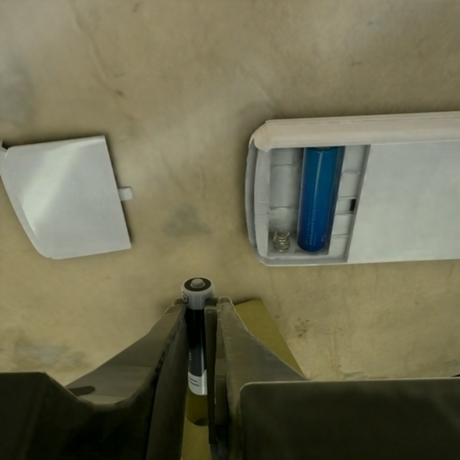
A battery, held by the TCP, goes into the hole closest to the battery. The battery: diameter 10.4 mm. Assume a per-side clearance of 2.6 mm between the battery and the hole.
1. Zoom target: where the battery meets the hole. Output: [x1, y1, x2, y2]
[100, 270, 290, 460]
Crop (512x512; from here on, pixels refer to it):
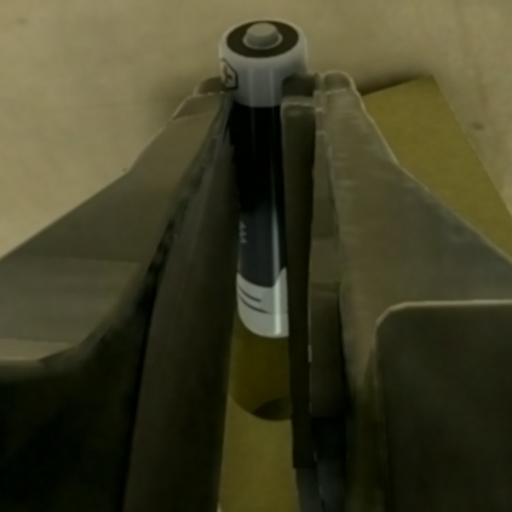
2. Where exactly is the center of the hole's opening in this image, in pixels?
(280, 363)
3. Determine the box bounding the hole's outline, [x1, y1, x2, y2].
[222, 309, 338, 420]
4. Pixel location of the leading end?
(278, 310)
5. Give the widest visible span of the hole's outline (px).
118 px
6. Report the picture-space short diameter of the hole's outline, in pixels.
110 px
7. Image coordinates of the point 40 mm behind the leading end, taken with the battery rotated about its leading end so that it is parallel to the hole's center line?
(263, 126)
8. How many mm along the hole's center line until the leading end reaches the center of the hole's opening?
5 mm
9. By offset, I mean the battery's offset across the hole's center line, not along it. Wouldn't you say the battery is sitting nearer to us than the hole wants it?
No
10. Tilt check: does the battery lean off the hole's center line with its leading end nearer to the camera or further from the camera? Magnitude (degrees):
nearer, 17.3 degrees
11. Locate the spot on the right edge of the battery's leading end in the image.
(317, 307)
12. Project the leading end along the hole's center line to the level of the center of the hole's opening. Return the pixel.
(279, 330)
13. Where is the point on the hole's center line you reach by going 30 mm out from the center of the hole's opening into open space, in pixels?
(270, 238)
